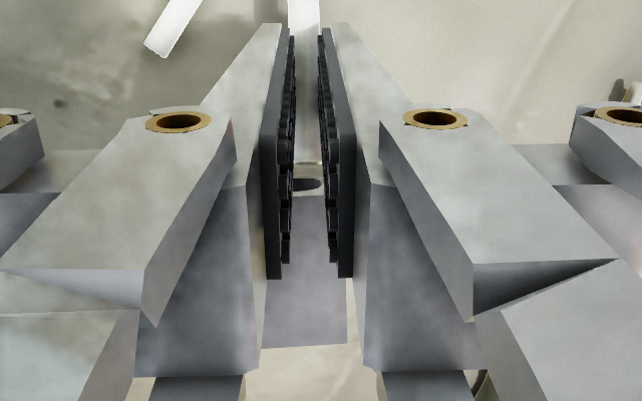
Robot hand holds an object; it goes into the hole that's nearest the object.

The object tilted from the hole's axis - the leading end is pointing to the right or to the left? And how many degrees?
left, 1°
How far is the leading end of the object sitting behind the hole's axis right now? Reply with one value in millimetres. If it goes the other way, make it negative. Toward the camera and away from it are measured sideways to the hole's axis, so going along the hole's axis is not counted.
7.2
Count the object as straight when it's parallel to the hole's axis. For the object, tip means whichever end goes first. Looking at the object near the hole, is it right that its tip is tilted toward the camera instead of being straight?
Yes
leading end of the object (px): (308, 163)
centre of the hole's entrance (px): (293, 184)
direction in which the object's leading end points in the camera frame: [0.03, 1.00, -0.07]
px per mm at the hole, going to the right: 4.3
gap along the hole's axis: 3.2 mm
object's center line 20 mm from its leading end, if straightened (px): (304, 80)
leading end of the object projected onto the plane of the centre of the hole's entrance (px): (309, 176)
